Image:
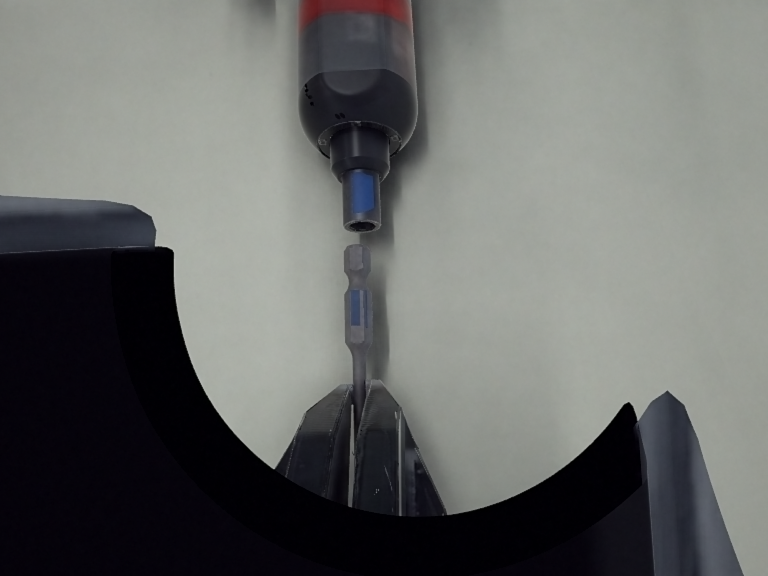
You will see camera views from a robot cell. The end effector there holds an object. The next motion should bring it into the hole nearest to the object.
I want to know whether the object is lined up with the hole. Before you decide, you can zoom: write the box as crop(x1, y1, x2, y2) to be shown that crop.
crop(250, 170, 460, 380)
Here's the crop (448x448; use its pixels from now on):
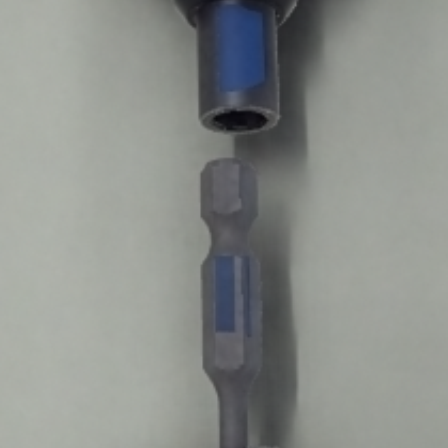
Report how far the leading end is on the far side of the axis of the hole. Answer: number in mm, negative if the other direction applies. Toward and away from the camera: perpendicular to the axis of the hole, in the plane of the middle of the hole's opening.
-2
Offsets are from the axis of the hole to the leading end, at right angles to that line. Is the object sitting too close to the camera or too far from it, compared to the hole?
Too close
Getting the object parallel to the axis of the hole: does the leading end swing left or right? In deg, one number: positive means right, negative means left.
-1
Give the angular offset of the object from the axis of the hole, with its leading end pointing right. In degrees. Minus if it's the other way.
1
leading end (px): [228, 163]
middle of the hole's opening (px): [239, 121]
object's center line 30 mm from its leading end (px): [233, 407]
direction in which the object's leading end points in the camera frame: [-0.03, -0.98, 0.21]
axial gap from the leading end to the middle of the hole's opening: 6 mm
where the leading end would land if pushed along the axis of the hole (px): [226, 116]
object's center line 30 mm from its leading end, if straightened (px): [235, 407]
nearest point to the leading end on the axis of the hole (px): [241, 168]
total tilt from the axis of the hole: 1 deg
